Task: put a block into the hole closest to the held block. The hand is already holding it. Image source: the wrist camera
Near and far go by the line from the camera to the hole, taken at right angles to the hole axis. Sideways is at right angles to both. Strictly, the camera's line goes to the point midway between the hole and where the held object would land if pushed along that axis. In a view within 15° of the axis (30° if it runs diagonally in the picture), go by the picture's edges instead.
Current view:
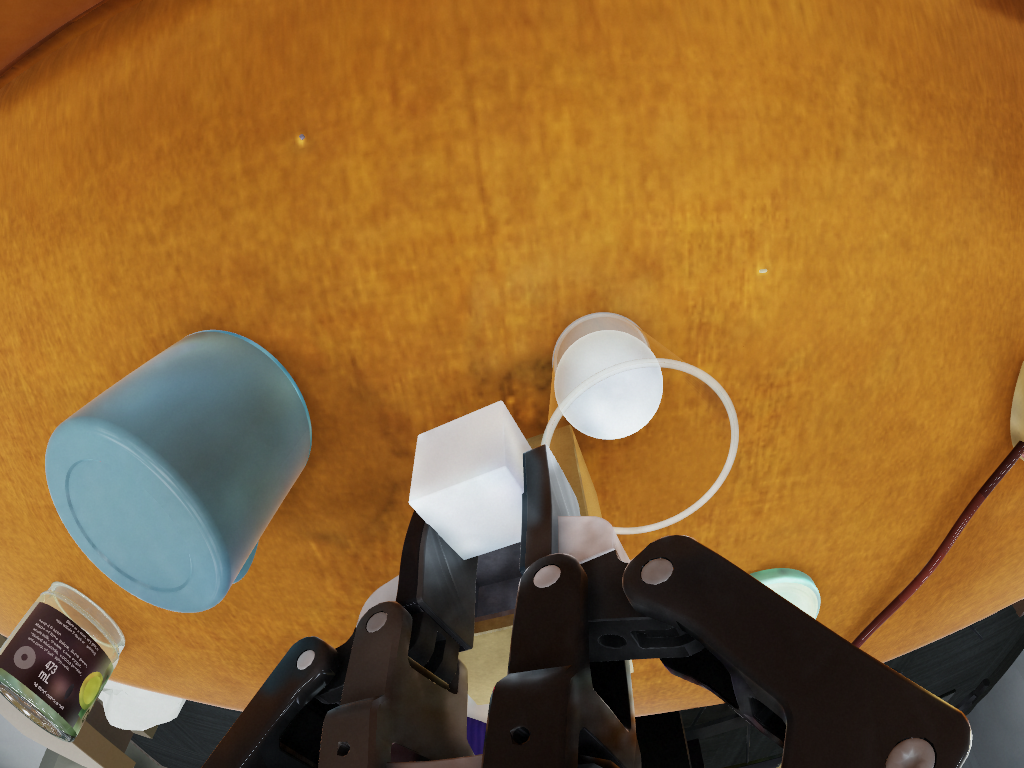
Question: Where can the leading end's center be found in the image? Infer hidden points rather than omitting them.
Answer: [502, 511]
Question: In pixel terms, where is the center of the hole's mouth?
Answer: [497, 578]
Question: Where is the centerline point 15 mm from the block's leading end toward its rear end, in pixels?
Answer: [475, 474]
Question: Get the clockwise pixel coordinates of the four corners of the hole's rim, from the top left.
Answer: [460, 558], [538, 537], [542, 601], [453, 622]
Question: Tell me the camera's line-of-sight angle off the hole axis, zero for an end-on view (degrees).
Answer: 48
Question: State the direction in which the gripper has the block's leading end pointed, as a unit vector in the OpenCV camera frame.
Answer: [0.43, 0.74, 0.52]
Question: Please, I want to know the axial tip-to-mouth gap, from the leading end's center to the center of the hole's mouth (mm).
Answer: 23.8
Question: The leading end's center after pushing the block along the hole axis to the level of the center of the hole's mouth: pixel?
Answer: [533, 570]
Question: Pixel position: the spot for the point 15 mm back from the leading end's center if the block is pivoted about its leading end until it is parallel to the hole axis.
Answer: [480, 467]
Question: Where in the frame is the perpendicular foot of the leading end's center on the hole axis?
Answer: [464, 521]
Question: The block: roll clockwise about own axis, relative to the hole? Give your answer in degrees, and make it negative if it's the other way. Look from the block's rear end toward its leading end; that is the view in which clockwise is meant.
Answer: 1
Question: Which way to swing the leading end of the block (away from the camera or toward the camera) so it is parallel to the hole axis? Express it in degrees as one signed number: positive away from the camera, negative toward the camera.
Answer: -7
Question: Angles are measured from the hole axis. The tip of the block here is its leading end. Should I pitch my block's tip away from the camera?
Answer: No.
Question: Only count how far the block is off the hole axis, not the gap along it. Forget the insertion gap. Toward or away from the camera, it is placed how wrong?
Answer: Too much toward the camera
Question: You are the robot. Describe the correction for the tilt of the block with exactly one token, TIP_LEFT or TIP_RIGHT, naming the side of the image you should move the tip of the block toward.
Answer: TIP_LEFT
